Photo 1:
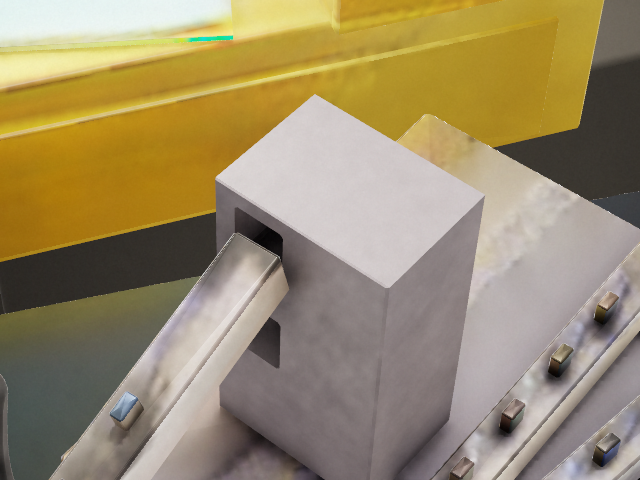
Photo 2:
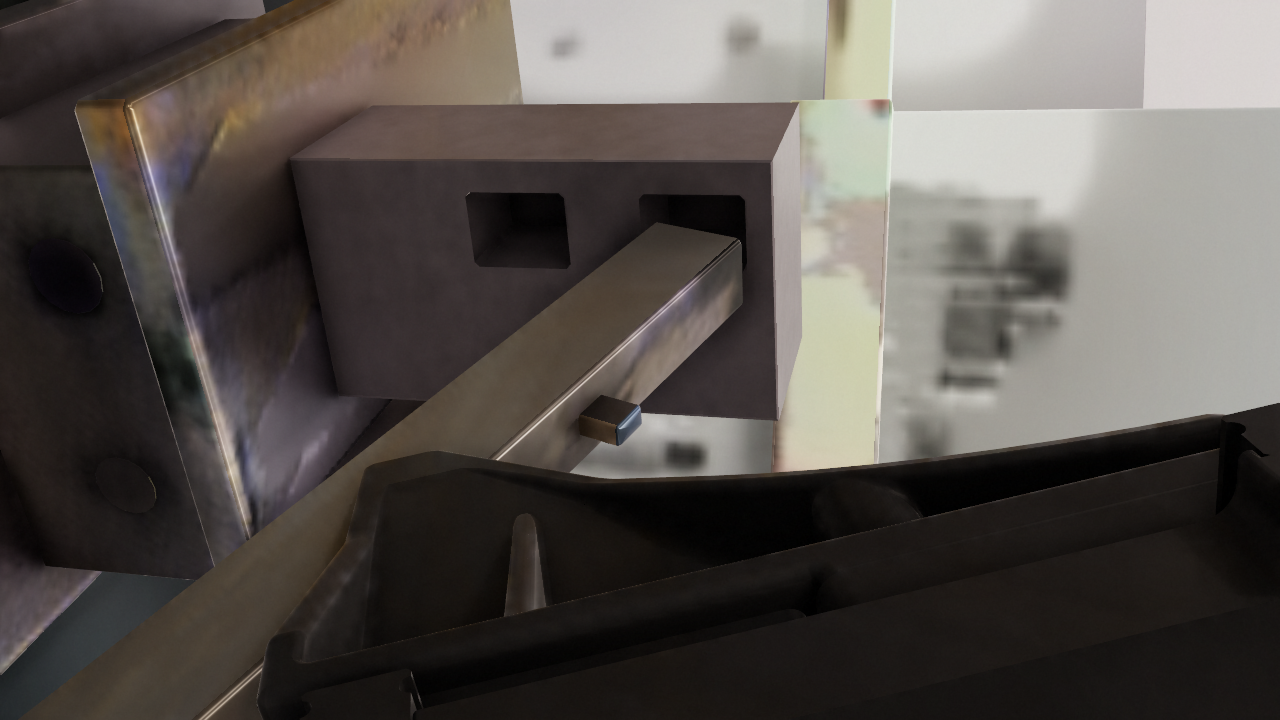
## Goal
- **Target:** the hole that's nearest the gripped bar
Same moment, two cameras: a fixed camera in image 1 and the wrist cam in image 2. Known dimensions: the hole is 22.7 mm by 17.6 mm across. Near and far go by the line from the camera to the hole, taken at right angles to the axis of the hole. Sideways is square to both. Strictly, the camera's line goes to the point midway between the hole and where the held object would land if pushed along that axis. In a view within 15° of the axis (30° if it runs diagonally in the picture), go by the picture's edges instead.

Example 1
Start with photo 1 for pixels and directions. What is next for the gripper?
Swing the gripped bar's back end 11 deg up in the image and 14 deg closer to the camera, pivoting on its leading end. Twist it 2 deg counterclockwise, as seen from its back end. Move the gripped bar 3 mm up in the image and 4 mm farther from the camera. Then push it straight in.

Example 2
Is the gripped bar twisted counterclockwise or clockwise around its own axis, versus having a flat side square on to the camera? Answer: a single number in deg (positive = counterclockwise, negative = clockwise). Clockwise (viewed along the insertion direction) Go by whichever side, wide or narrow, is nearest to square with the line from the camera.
21

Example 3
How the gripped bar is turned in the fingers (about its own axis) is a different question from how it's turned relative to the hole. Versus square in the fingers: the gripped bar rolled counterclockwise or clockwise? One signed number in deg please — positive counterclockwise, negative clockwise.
-7
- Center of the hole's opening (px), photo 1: [258, 247]
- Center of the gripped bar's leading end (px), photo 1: [263, 259]
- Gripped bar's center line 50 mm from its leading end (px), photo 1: [157, 402]
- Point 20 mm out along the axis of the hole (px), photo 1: [211, 289]
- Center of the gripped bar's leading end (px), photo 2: [699, 262]
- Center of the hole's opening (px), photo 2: [693, 234]
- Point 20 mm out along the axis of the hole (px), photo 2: [673, 270]
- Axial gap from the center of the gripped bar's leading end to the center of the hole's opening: 4 mm
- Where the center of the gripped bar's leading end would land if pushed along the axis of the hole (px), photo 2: [702, 256]
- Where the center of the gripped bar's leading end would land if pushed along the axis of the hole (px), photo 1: [271, 251]
